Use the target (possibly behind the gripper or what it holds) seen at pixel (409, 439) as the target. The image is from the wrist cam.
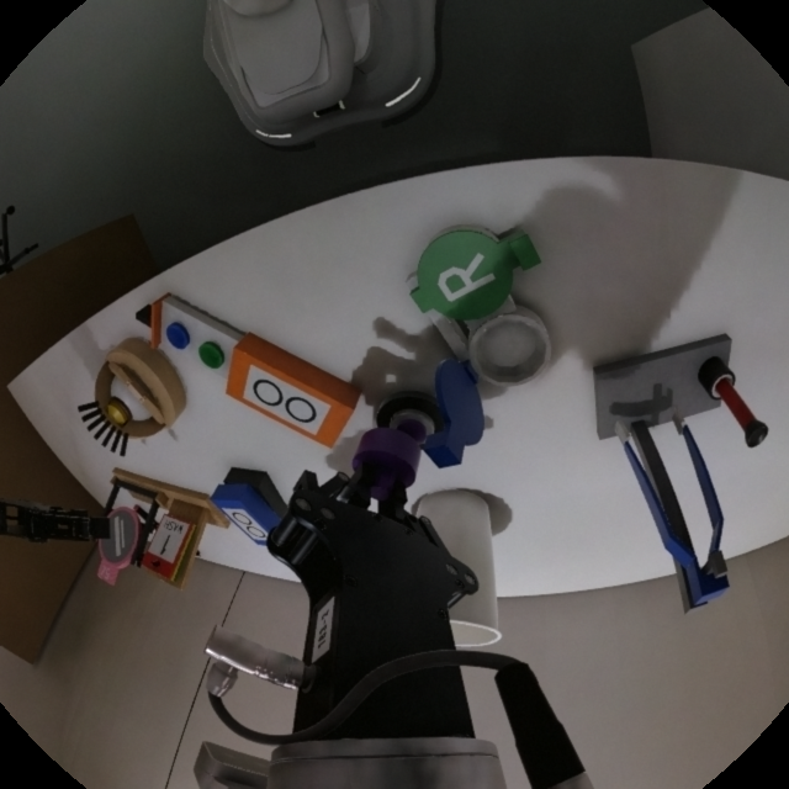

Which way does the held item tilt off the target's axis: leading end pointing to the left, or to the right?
Right

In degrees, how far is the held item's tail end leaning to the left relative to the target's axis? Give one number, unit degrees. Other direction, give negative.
3

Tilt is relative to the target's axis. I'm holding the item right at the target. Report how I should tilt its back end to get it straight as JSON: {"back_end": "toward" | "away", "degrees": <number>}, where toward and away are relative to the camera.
{"back_end": "toward", "degrees": 3}

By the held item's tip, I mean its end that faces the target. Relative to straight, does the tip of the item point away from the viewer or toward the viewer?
toward
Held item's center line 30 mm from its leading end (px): (378, 489)
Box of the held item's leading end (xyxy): [360, 427, 421, 468]
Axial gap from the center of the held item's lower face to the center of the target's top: 10.5 mm
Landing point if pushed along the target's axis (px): (393, 436)
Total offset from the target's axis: 10.1 mm
